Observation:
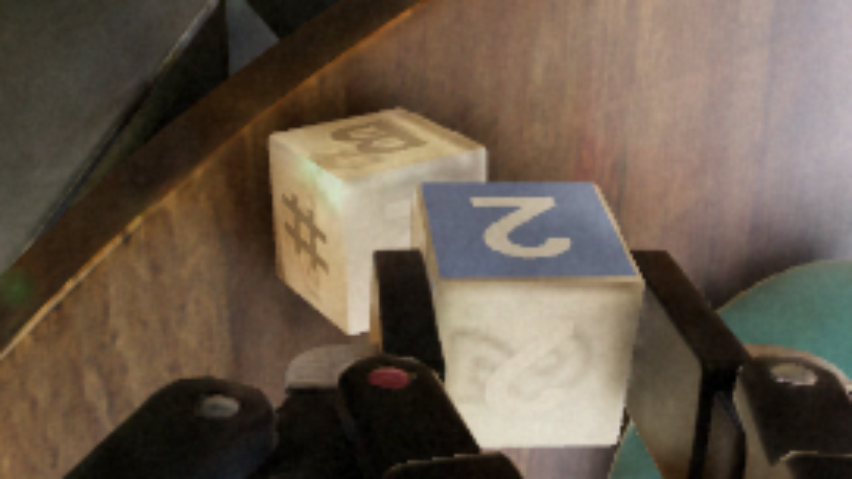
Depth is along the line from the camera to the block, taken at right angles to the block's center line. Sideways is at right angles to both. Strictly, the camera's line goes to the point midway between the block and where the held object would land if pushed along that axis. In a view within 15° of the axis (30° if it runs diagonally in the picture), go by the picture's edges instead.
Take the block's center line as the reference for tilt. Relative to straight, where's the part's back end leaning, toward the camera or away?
It's leaning toward the camera.
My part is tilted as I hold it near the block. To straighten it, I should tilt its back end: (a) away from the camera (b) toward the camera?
a
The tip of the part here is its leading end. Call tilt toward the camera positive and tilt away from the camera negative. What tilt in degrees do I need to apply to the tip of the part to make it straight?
+17°
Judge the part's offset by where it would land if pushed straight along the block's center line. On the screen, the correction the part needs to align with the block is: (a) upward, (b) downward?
(b) downward
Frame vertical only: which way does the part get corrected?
Toward the bottom
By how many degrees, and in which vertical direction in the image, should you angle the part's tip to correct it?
22° down
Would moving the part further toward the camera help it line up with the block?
Yes
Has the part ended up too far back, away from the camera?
Yes
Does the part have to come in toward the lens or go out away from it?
in
